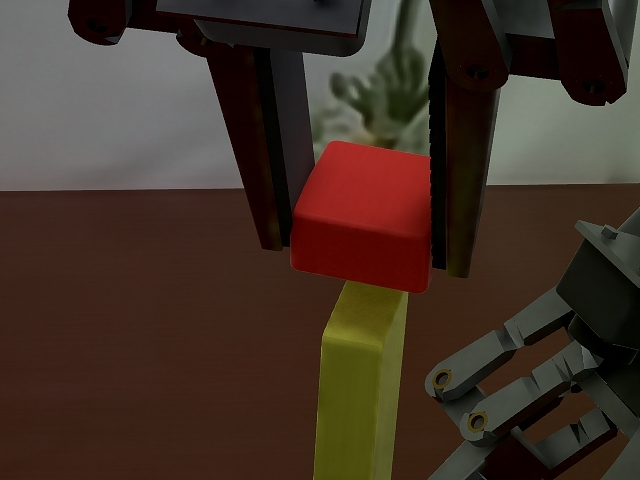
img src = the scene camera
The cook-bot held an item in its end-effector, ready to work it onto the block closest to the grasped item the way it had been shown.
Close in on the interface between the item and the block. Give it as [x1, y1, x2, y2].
[260, 130, 510, 380]
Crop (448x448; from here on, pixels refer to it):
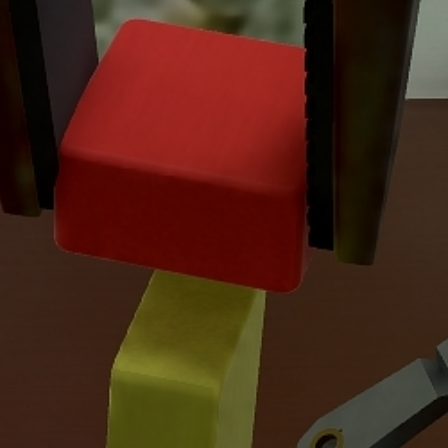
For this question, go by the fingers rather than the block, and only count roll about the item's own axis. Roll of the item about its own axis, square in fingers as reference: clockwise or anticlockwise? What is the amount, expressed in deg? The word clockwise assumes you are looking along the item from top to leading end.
4 degrees clockwise
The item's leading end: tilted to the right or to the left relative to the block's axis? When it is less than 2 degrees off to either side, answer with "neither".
neither
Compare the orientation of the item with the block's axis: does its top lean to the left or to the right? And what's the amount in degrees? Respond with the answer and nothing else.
1 degree left
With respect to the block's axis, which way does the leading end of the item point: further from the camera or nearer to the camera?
Further
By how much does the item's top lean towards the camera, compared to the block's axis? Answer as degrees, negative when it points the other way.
+4
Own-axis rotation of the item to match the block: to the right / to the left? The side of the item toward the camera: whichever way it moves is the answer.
Right
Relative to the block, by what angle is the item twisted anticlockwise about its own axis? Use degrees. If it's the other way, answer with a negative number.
-2
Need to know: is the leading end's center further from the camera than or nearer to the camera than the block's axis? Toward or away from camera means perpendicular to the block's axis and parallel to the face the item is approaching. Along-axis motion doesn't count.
Further
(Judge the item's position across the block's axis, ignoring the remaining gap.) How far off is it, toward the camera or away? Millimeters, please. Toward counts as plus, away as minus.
-4 mm
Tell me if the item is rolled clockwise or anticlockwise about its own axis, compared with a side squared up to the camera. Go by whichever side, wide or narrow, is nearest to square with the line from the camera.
Clockwise
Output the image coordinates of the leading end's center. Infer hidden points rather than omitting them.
(205, 204)
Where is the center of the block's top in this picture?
(192, 310)
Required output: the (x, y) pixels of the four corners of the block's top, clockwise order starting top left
(165, 239), (271, 258), (221, 386), (109, 365)
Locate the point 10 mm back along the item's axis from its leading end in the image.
(208, 135)
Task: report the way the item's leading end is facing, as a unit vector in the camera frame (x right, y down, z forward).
[-0.01, 0.80, 0.59]
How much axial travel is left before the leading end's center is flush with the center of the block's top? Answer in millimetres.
13 mm
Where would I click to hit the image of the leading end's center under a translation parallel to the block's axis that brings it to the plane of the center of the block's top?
(199, 290)
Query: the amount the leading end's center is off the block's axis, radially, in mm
4
